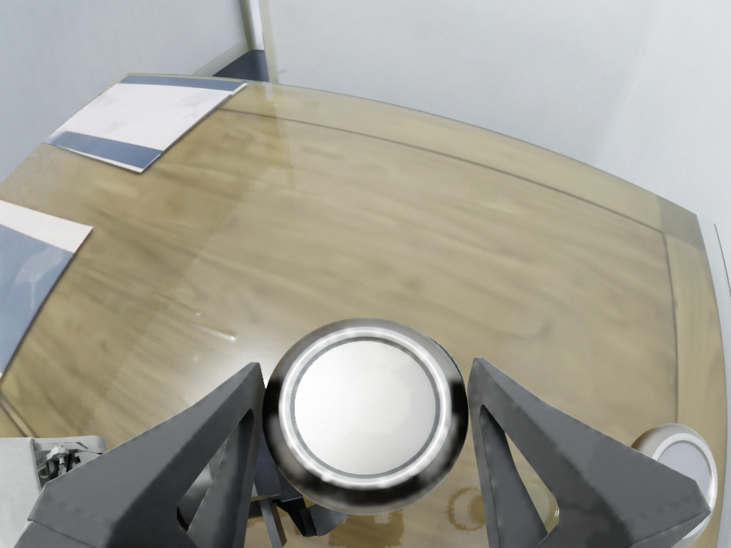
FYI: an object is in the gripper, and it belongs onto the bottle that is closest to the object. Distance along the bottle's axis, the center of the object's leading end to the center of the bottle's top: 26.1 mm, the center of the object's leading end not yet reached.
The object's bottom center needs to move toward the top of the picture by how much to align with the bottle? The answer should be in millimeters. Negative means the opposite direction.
+14.9
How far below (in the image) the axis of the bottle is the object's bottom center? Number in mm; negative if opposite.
+14.9
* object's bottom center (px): (365, 414)
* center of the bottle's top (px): (392, 393)
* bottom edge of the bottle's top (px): (394, 468)
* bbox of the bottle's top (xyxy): [317, 326, 465, 467]
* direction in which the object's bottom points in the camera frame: [0.01, 0.57, 0.82]
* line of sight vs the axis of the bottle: 17°
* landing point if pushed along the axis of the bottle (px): (365, 430)
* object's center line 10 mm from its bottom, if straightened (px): (365, 406)
